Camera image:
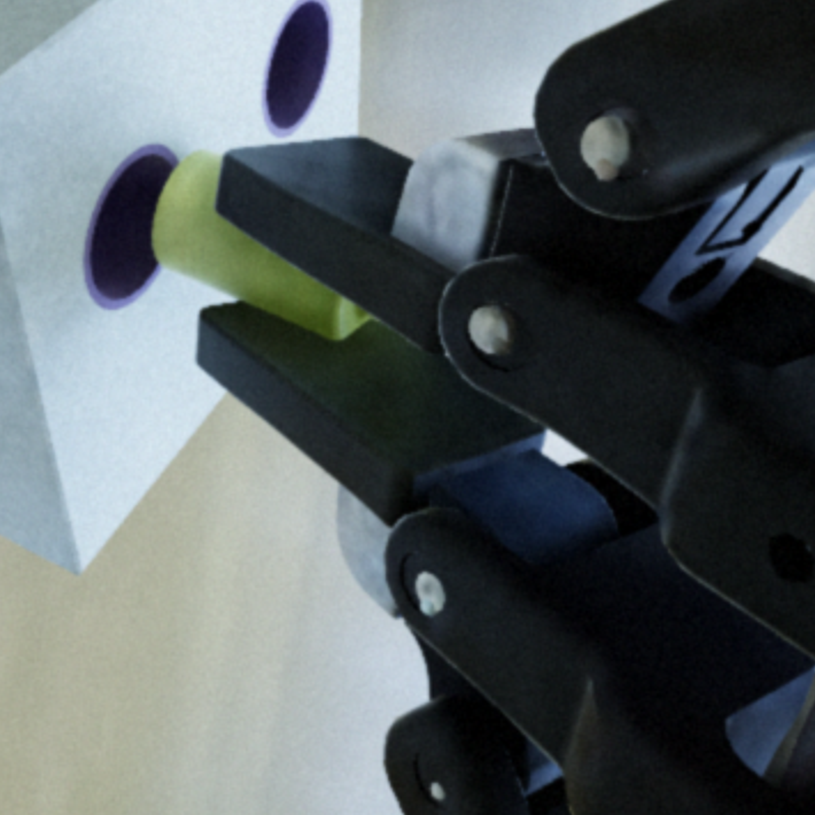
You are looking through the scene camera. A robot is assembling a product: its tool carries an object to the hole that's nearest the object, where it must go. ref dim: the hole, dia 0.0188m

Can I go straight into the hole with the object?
Not yet. Move the object 4.3 mm down in the image and 4.8 mm towards the camera. Then push it straight in.
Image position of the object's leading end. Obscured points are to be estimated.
(187, 209)
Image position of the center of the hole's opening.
(136, 228)
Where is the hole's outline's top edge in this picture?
(161, 155)
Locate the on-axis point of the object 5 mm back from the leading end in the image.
(221, 221)
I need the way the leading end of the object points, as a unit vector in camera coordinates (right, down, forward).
[-0.84, -0.33, 0.43]
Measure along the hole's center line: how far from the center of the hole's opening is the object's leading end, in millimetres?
3.4 mm
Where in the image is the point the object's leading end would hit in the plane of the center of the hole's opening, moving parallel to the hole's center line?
(164, 202)
